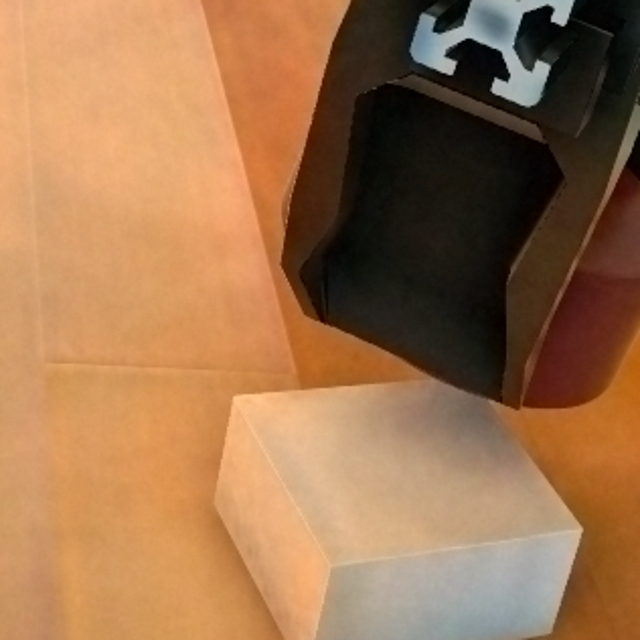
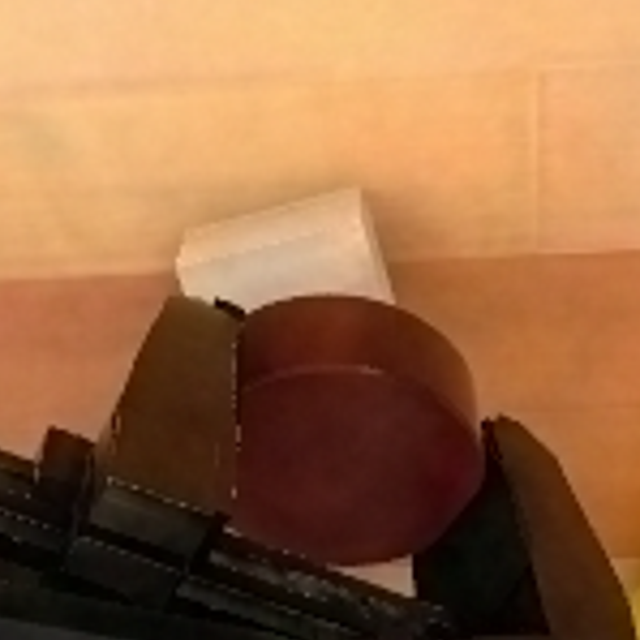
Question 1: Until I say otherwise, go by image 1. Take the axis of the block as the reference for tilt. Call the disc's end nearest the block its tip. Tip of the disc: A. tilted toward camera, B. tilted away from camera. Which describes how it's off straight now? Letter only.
A
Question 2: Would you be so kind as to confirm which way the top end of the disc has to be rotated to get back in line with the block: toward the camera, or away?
Toward
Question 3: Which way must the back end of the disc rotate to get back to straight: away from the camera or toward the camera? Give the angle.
Toward the camera, 2°
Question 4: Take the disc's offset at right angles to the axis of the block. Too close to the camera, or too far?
Too far.
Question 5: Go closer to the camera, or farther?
Closer.
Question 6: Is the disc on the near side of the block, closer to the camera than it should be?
No
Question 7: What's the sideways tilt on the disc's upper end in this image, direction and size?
Right, 16°
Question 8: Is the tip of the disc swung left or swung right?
It's swung left.
